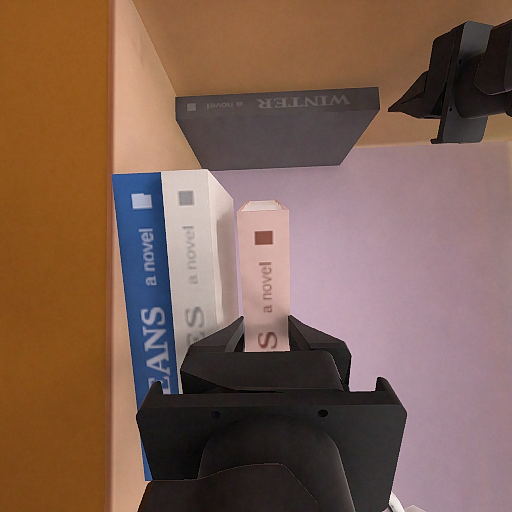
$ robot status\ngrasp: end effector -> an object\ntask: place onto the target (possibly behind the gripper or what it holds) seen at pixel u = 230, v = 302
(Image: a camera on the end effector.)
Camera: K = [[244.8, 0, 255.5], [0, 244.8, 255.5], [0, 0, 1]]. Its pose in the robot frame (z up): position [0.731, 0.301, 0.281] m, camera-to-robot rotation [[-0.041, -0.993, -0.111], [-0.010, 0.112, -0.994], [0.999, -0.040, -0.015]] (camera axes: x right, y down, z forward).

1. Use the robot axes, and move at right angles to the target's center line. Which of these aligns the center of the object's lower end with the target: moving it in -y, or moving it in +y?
+y

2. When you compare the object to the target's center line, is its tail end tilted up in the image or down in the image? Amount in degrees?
0°

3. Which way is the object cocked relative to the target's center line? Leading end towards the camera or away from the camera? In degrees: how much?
1° away

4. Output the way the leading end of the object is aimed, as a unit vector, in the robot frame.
[0.00, -0.01, -1.00]
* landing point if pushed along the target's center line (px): (233, 310)

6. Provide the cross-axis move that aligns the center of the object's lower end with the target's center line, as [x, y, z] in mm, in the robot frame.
[14.7, 17.7, 0.0]
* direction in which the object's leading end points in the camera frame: [-1.00, 0.04, 0.03]
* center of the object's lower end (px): (249, 310)
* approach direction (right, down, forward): [-1.00, 0.04, 0.01]
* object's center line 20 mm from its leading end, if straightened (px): (267, 309)
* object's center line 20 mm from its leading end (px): (267, 309)
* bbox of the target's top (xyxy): [207, 168, 241, 483]

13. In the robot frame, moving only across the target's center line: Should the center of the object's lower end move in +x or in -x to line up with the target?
+x

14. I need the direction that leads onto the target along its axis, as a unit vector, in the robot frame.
[0.00, 0.00, -1.00]

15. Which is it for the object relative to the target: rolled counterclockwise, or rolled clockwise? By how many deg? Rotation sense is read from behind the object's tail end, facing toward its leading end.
9° counterclockwise
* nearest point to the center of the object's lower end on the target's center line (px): (248, 302)

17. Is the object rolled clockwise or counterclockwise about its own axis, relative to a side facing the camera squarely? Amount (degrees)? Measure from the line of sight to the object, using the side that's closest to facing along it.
28° counterclockwise
